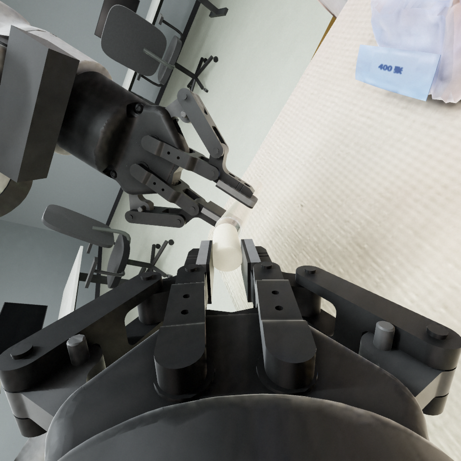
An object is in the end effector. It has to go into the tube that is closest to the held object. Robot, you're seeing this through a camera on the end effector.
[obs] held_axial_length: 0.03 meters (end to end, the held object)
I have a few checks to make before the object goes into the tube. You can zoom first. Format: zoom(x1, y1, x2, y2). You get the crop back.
zoom(170, 190, 270, 290)
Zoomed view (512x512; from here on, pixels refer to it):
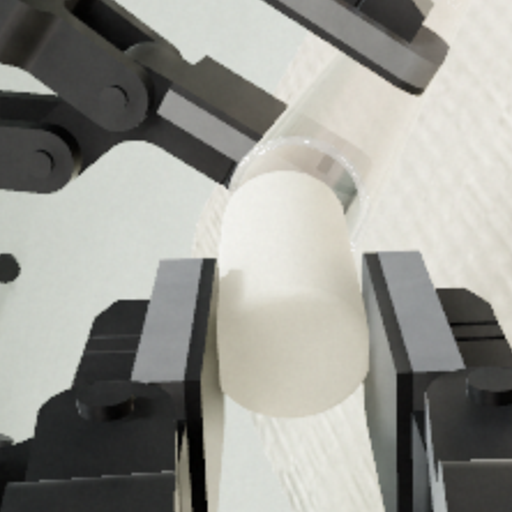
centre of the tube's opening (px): [297, 207]
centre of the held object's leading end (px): [283, 219]
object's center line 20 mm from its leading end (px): [288, 308]
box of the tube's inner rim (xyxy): [236, 147, 359, 266]
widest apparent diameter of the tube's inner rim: 126 px
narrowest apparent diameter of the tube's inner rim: 116 px
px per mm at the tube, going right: 7.0
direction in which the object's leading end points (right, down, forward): [-0.04, -0.53, 0.84]
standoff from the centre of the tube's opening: 7.0 mm
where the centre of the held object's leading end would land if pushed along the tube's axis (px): [294, 203]
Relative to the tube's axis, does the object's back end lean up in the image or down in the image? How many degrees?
14° down
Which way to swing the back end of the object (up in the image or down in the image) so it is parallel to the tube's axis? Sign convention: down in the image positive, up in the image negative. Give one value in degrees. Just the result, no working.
-14
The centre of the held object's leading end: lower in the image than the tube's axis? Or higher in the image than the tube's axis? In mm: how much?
0.6 mm higher
